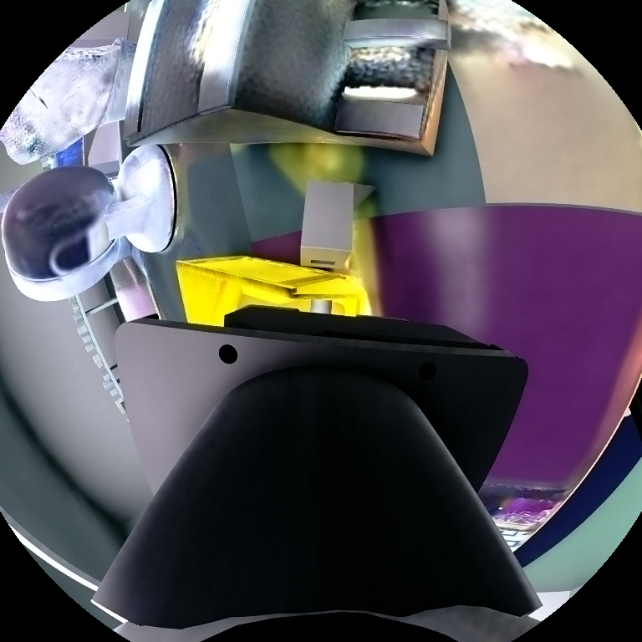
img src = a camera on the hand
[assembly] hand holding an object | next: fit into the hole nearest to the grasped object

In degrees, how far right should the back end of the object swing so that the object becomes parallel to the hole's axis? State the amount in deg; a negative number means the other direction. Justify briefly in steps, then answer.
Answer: Leading end at x=321, y=300
10 mm back along its center line: x=320, y=316
If it were straight, that would be at x=320, y=316
The difference has a component of 0.4 px left
At about 1.63 px/mm, that's 0.4 / 1.63 = 0.2 mm
Its back end leans asin(0.2 / 10) = 1° that way, so its leading end points right
So: 1
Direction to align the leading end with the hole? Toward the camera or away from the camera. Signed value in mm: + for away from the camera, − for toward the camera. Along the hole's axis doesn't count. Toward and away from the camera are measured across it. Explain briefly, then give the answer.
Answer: Leading end at x=321, y=300, hole at x=323, y=262
Gap along the axis ≈ 23.5 mm
Pushed straight in, it lands at x=324, y=264
Its miss has a component of 1.9 px away from the camera
Scale that way ≈ 0.47 px/mm
Offset = 1.9 / 0.47 = 4.0 mm
So: -4.0
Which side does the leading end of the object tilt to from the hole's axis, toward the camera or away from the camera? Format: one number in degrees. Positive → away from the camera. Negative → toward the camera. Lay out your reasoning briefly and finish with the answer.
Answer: If it were straight, the object would be seen about 81° from end-on
It's seen about 74° from end-on
Its back end leans 81 - 74 = 7° toward the camera, so its leading end points away from the camera
So: 7
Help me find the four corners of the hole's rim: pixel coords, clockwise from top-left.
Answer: x=311, y=259, x=336, y=261, x=334, y=265, x=310, y=263
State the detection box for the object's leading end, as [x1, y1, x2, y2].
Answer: [311, 298, 332, 302]
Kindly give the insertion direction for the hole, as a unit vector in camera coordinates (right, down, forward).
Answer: [0.06, -0.99, 0.08]
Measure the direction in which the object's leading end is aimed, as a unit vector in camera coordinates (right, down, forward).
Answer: [0.08, -0.97, 0.21]
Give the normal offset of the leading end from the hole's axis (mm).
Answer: 4.1
